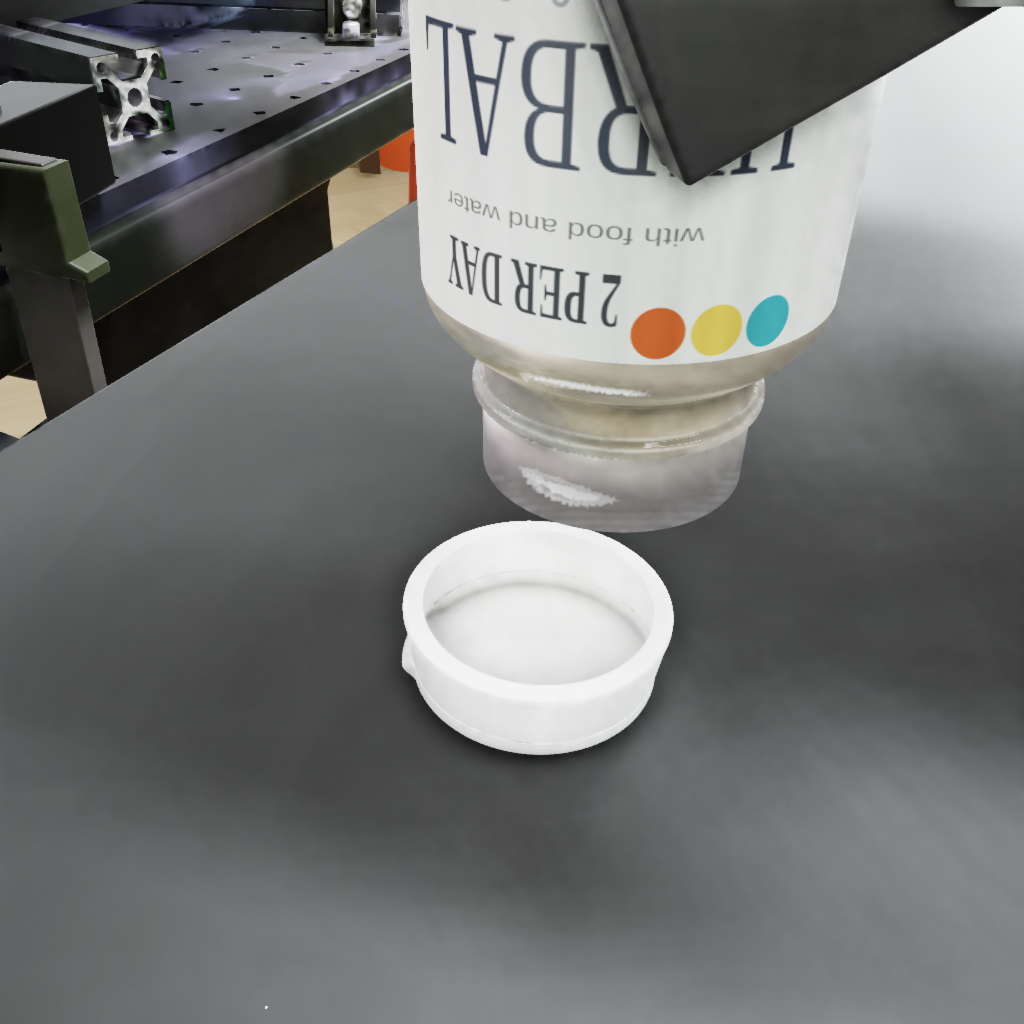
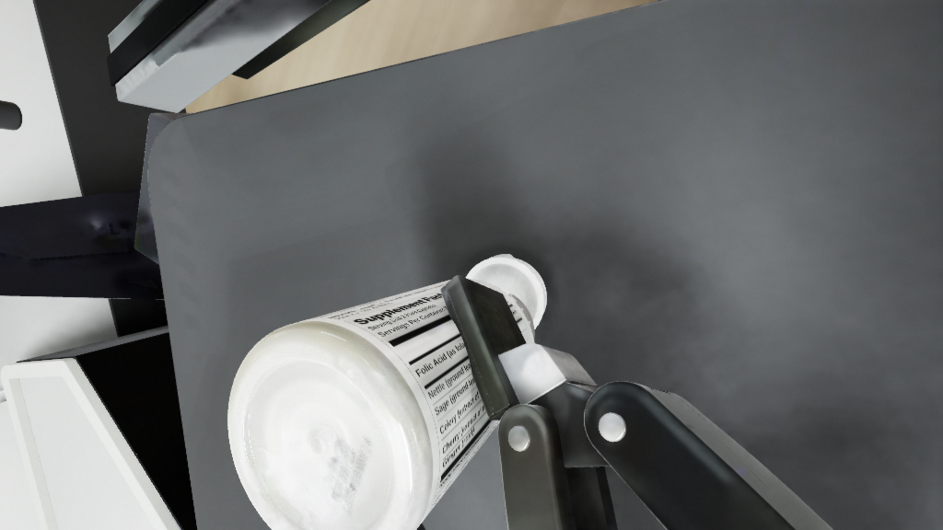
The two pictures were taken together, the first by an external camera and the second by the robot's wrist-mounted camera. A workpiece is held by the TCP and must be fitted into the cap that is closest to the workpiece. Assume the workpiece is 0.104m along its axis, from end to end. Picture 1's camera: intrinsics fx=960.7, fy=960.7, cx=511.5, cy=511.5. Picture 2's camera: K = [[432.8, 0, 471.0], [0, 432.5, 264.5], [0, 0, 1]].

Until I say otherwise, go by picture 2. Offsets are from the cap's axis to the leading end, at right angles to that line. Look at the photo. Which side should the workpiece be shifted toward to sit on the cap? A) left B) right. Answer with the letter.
A

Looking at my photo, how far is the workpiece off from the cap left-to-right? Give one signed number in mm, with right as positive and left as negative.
+5.2 mm

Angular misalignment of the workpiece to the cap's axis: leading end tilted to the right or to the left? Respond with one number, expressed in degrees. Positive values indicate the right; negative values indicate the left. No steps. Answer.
1

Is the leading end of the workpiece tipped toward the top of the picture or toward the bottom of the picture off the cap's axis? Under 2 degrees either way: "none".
none

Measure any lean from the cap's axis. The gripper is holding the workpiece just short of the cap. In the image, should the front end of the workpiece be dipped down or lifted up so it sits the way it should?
up

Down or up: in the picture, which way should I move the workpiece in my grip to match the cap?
up

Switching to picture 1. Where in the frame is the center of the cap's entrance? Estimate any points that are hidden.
(538, 600)

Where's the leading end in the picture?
(610, 455)

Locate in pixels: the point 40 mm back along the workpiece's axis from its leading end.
(635, 158)

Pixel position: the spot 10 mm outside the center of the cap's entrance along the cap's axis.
(542, 549)

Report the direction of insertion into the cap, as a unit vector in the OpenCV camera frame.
[-0.04, 0.81, 0.59]

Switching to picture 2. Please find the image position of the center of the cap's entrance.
(500, 300)

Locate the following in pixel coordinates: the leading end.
(493, 329)

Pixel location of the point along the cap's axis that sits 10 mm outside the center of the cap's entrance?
(493, 304)

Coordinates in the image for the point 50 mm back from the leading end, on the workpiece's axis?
(438, 366)

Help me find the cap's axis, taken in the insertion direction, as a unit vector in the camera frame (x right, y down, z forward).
[0.37, -0.12, 0.92]

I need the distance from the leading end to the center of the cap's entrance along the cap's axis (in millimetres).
25.7 mm

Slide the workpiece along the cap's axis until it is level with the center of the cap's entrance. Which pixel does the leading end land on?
(511, 315)

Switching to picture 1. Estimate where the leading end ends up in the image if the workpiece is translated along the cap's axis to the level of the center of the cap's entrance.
(593, 596)
